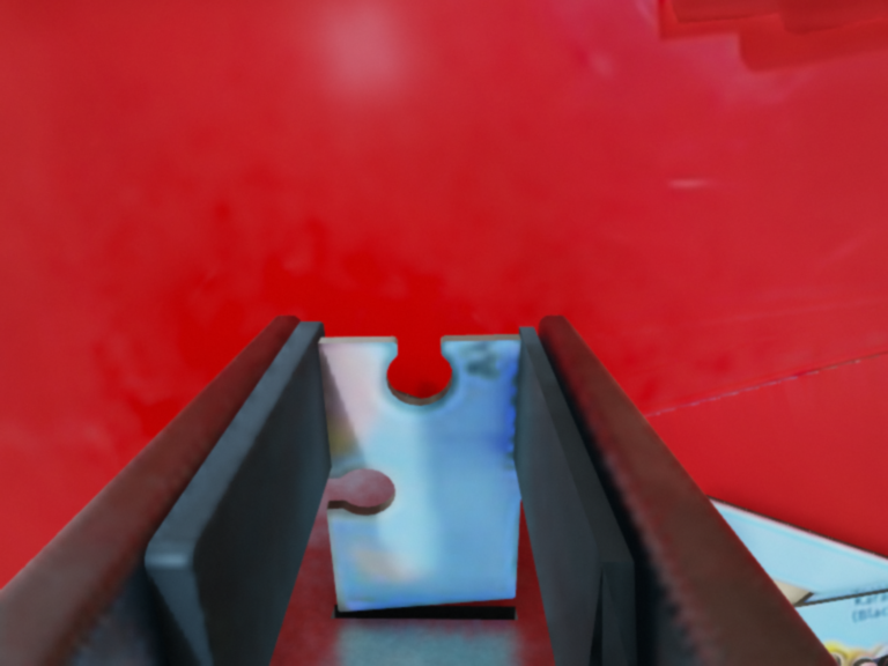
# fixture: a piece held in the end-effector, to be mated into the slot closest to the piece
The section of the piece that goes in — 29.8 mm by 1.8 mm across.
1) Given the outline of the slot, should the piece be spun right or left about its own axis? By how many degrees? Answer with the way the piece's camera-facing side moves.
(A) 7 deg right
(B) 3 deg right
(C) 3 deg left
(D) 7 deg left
C
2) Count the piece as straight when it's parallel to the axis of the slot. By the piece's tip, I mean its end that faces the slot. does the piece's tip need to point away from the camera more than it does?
no
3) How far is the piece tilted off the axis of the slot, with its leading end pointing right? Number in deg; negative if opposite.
1
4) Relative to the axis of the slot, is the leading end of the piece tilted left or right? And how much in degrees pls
1 deg right
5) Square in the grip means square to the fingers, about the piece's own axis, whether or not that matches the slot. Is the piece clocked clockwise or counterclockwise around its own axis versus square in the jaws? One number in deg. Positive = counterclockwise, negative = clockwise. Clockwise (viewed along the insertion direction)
3
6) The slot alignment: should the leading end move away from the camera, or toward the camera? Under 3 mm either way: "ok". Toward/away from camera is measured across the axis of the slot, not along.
ok
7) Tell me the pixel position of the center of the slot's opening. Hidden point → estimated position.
[424, 612]
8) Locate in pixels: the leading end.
[425, 603]
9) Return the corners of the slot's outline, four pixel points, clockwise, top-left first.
[334, 604], [515, 606], [518, 619], [330, 618]
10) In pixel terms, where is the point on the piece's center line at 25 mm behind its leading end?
[425, 488]
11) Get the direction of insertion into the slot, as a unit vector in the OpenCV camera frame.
[-0.02, 0.98, 0.18]
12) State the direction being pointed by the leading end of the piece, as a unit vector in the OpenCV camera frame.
[-0.01, 0.90, 0.43]
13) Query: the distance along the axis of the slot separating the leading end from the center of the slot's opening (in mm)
2.0
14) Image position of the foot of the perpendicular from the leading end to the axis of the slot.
[425, 601]
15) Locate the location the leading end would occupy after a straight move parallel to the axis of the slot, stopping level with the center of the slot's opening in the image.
[425, 614]
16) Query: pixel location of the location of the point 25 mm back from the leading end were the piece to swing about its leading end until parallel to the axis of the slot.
[427, 464]
